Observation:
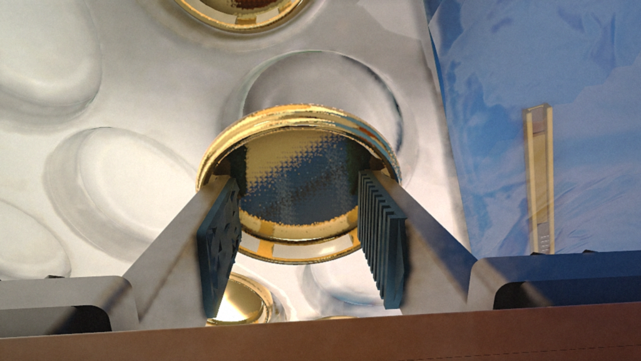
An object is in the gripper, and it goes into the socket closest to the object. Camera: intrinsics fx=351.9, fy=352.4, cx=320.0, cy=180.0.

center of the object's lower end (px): (300, 185)
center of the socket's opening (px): (318, 153)
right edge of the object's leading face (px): (391, 189)
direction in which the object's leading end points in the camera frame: [-0.07, -0.68, 0.73]
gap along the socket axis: 33 mm
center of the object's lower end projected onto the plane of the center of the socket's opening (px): (308, 142)
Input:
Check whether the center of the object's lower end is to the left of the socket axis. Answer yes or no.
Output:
yes
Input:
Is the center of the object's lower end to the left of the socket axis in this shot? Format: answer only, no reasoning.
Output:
yes
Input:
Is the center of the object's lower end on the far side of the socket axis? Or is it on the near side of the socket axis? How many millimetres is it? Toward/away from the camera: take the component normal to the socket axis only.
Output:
near side, 5 mm
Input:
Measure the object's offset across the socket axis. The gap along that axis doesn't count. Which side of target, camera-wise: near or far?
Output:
Near.
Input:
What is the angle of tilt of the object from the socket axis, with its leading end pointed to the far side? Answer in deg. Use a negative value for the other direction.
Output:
-9
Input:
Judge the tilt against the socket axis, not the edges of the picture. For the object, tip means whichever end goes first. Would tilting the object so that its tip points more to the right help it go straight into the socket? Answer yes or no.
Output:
yes
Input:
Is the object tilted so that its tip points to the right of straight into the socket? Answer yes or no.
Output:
no
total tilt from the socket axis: 12°
